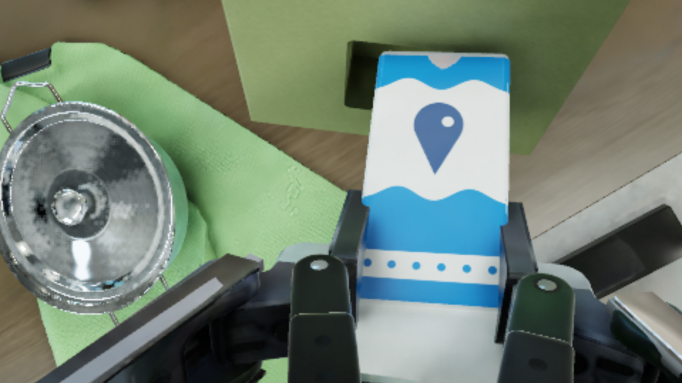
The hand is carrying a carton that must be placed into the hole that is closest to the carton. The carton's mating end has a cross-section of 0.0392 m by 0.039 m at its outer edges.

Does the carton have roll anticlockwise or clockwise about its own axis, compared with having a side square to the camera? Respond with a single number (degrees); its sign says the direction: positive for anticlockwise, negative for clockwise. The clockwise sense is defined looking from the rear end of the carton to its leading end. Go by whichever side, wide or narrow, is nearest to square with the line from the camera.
+3

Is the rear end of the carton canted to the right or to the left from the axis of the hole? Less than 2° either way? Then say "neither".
neither

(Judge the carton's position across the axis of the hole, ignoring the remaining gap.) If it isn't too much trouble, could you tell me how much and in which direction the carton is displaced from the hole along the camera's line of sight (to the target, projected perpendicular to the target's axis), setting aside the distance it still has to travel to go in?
4.2 mm toward the camera

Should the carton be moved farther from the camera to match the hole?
Yes

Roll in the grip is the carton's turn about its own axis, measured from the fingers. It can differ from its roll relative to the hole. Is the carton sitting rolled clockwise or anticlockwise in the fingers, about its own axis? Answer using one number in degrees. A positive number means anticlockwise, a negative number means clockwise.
+4

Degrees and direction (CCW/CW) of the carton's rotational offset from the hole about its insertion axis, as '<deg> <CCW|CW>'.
10 CCW

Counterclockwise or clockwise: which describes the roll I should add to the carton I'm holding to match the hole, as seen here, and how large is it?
Clockwise, 10°.
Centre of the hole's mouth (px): (404, 83)
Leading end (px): (442, 83)
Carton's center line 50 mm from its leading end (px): (433, 228)
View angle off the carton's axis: 57°
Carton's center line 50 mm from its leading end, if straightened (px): (431, 227)
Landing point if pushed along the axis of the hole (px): (443, 79)
